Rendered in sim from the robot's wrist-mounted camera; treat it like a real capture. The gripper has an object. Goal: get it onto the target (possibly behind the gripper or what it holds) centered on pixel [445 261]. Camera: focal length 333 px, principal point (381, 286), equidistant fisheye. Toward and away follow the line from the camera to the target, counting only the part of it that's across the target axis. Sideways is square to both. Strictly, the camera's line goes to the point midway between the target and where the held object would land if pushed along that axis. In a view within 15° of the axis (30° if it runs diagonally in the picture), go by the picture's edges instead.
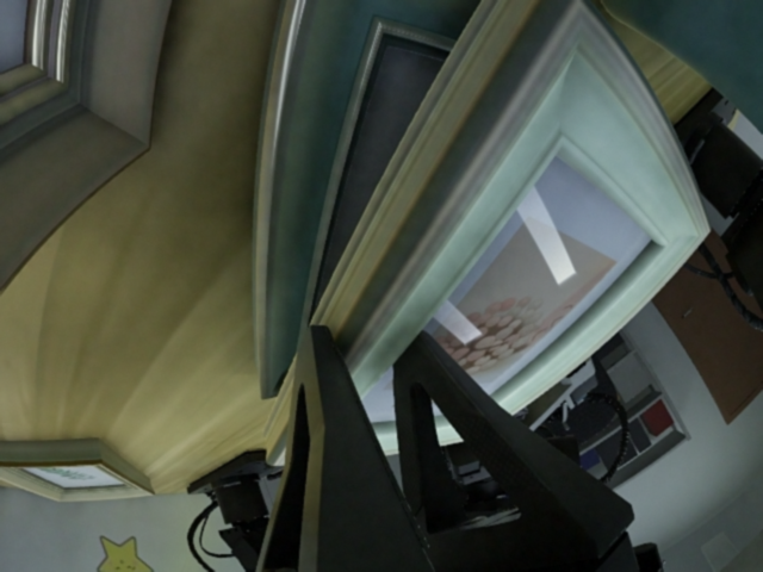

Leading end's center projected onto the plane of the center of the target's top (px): (453, 279)

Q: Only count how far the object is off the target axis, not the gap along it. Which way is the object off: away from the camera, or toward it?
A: away

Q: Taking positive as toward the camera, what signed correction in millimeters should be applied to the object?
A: +17.5 mm

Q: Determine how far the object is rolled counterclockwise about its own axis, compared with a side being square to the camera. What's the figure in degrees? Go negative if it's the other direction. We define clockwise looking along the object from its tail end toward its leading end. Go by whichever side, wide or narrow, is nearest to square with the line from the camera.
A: 35
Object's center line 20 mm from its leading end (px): (507, 368)

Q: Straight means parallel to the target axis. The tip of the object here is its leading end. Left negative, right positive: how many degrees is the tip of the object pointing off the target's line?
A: 4°

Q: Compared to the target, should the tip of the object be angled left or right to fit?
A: Left.

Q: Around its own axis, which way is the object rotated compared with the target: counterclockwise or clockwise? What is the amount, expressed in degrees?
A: Clockwise, 11 degrees

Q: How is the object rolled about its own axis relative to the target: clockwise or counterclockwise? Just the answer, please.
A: Clockwise

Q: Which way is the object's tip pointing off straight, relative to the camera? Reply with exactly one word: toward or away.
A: away

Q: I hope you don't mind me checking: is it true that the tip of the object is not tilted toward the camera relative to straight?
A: Yes
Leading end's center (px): (485, 327)
